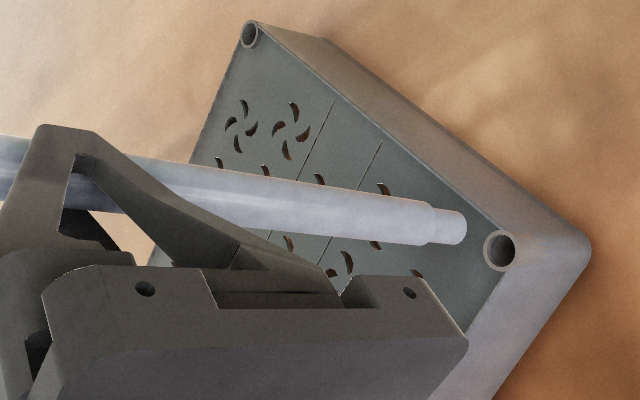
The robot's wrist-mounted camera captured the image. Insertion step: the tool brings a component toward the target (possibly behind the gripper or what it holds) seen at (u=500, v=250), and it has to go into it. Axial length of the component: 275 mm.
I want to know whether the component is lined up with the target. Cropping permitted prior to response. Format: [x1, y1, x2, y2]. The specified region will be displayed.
[350, 120, 560, 330]
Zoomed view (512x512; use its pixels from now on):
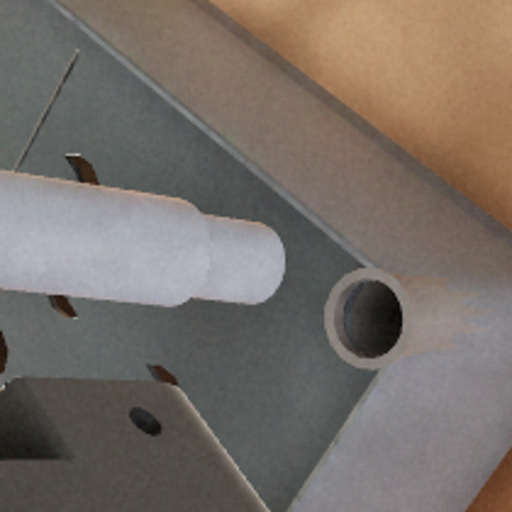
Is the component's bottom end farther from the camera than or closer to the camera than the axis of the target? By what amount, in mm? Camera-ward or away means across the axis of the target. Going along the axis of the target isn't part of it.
Farther, 1.7 mm
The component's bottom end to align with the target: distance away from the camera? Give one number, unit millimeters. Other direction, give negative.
-1.7
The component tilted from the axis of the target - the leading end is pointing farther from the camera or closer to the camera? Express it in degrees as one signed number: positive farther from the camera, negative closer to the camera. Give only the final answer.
-6
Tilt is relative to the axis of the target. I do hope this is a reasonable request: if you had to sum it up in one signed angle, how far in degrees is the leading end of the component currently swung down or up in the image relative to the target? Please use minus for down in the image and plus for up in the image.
-4°
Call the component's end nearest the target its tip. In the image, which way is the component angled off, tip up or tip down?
Tip down
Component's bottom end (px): [253, 263]
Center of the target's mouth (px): [367, 318]
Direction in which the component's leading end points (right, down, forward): [0.79, 0.11, 0.61]
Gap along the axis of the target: 29.3 mm
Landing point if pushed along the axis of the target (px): [358, 266]
